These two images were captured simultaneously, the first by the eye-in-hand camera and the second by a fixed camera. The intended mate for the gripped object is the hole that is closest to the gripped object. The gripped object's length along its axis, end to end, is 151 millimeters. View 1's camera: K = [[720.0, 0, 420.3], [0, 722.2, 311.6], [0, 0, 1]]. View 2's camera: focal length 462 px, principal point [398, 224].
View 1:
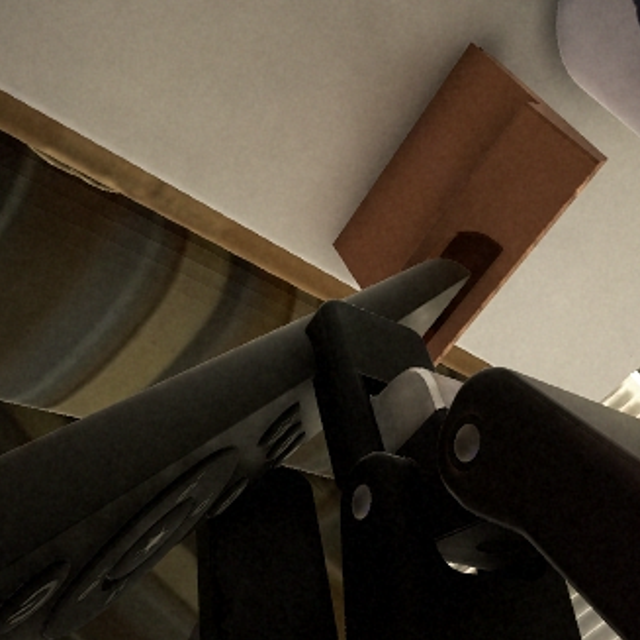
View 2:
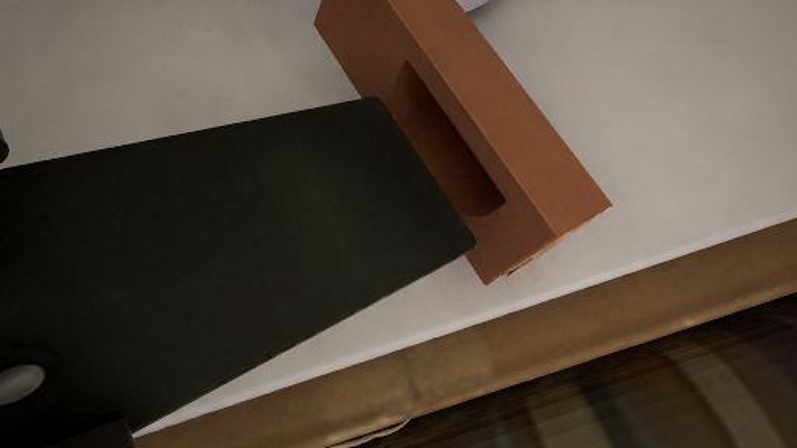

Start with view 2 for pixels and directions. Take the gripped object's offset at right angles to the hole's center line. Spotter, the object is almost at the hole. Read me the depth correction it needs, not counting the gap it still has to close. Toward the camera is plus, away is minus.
-2 mm

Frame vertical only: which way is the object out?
Toward the bottom

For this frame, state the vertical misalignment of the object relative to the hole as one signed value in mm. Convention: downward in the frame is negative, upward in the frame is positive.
-6 mm
